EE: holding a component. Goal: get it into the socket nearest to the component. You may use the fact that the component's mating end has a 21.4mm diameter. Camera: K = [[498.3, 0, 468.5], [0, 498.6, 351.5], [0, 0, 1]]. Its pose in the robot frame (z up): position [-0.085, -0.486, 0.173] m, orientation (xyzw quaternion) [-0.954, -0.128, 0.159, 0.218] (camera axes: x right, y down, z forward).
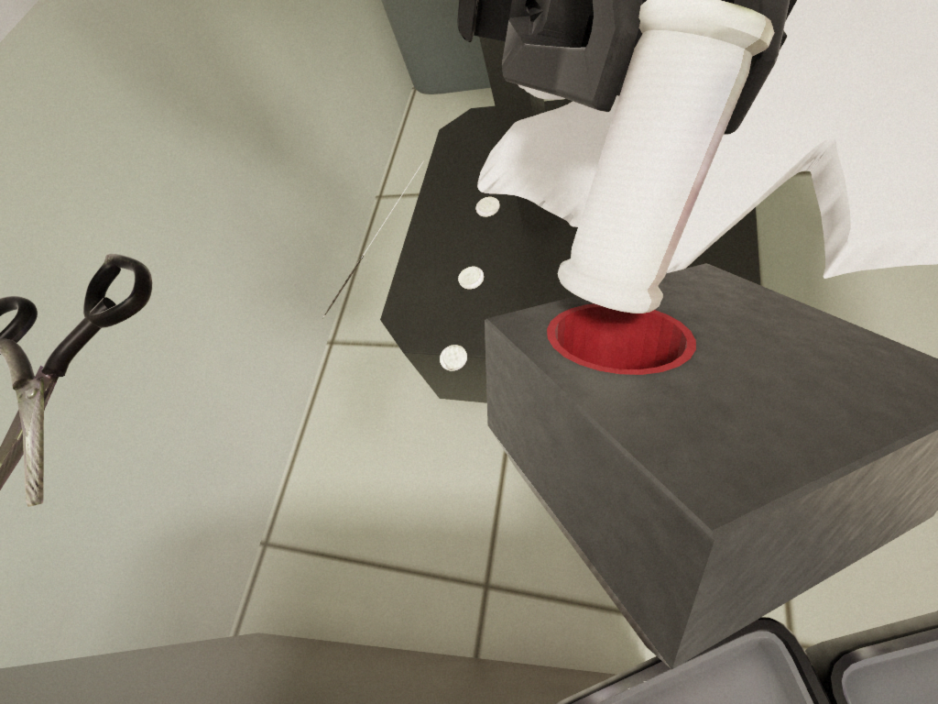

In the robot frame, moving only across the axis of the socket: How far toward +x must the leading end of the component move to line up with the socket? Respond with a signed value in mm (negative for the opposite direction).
4
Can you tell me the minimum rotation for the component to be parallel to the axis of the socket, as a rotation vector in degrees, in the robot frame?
[10, -10, 7]
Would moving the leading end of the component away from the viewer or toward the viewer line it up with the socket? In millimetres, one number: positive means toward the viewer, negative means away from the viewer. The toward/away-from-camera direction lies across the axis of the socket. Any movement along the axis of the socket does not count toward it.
1
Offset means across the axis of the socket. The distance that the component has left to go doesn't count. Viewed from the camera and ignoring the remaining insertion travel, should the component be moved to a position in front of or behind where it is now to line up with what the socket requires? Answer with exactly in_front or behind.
in_front
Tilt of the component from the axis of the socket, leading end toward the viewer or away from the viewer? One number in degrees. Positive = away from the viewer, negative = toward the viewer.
-8
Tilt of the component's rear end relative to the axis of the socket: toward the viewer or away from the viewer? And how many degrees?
Away, 8°
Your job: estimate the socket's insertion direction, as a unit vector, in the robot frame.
[0.00, -0.53, -0.85]
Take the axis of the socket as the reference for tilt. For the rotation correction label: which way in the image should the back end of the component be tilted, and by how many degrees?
Left, 13°
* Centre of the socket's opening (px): [619, 334]
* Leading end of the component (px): [606, 292]
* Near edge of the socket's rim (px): [615, 368]
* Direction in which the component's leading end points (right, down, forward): [-0.22, 0.87, 0.45]
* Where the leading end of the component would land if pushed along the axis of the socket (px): [601, 330]
